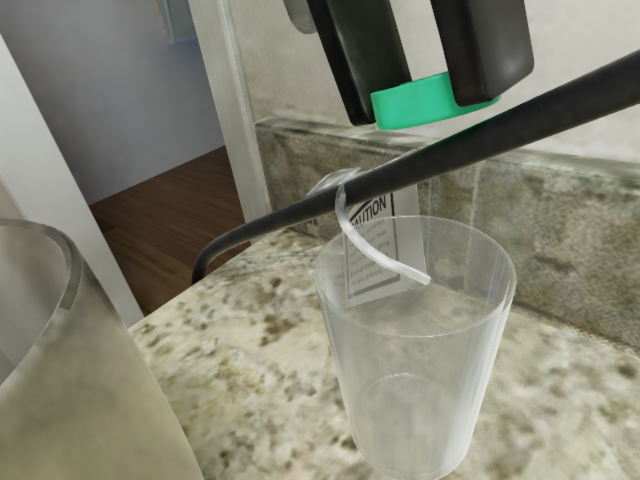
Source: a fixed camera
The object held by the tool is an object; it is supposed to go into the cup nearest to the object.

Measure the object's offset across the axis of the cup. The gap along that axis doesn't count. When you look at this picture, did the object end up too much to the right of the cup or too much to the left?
right
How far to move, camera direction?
15.8 mm toward the camera.
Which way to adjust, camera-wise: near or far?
Near.
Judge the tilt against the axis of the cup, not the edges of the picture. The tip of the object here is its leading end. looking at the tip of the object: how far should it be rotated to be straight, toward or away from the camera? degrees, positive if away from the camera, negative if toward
+11.8°
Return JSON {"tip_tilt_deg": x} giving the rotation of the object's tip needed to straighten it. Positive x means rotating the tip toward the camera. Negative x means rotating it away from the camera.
{"tip_tilt_deg": -11.8}
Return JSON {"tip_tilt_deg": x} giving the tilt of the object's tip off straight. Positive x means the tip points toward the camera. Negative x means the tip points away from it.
{"tip_tilt_deg": 11.8}
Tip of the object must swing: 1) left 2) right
1
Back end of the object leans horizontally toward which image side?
Left
